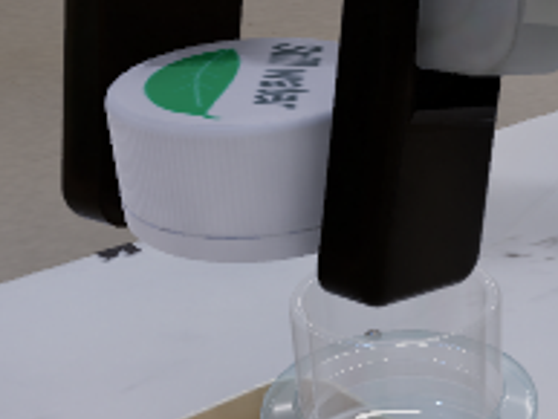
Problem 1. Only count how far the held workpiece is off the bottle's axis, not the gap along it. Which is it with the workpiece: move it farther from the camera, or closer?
Move it closer to the camera, 8.0 mm.
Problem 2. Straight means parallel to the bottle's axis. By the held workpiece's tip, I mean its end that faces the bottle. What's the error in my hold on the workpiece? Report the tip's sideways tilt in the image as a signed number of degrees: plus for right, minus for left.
2°
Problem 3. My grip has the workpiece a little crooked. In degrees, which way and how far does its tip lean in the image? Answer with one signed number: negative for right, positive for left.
-2°
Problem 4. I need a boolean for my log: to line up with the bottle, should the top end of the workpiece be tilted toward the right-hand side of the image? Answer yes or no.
yes
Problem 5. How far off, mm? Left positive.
13.8 mm
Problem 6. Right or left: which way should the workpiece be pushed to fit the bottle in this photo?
It should be pushed to the right.
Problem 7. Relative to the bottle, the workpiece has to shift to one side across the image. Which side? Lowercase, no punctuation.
right
